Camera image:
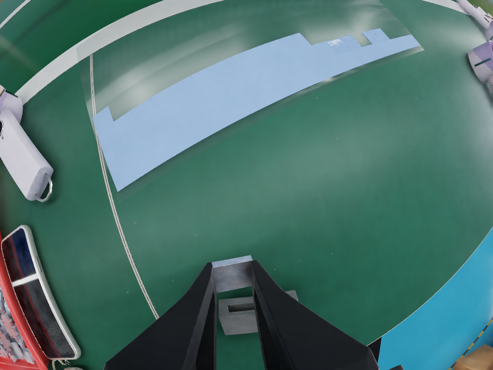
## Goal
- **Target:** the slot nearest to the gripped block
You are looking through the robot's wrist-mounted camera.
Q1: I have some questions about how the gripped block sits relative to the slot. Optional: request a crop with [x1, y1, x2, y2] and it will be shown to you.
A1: [170, 230, 270, 330]
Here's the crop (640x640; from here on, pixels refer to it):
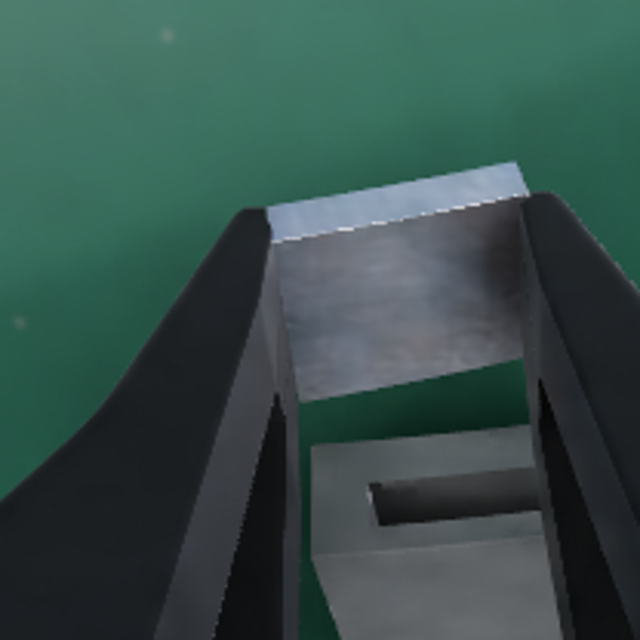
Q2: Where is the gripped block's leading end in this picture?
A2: [411, 364]
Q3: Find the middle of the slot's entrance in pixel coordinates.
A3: [472, 495]
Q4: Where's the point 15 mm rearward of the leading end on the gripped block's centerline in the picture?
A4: [400, 244]
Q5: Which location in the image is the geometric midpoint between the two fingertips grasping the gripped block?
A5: [401, 256]
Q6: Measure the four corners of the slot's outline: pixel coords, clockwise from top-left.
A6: [367, 482], [573, 461], [580, 505], [369, 527]
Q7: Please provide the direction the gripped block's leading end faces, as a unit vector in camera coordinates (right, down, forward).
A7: [0.02, 0.91, 0.42]
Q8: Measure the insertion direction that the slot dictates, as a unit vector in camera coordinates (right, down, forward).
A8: [0.08, 0.89, 0.44]
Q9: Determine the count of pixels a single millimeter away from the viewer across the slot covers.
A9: 7.9
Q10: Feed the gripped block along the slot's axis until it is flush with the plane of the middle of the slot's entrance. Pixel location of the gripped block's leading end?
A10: [448, 544]
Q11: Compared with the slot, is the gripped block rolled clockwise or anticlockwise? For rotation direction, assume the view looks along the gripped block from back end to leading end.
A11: anticlockwise
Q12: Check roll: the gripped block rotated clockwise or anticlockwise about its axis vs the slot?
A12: anticlockwise
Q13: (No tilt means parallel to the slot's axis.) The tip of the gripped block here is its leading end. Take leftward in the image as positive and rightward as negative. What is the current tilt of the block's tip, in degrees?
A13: 3.6°
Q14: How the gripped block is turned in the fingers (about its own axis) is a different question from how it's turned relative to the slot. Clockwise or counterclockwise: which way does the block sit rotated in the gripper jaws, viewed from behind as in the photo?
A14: Counterclockwise
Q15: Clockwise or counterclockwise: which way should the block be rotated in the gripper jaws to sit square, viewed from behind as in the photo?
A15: Clockwise
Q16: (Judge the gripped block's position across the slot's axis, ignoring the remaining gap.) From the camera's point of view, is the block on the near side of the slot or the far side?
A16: The near side.
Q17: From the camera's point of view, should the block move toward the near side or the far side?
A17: Toward the far side.
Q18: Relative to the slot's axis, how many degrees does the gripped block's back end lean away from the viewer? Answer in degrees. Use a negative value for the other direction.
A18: +1.4
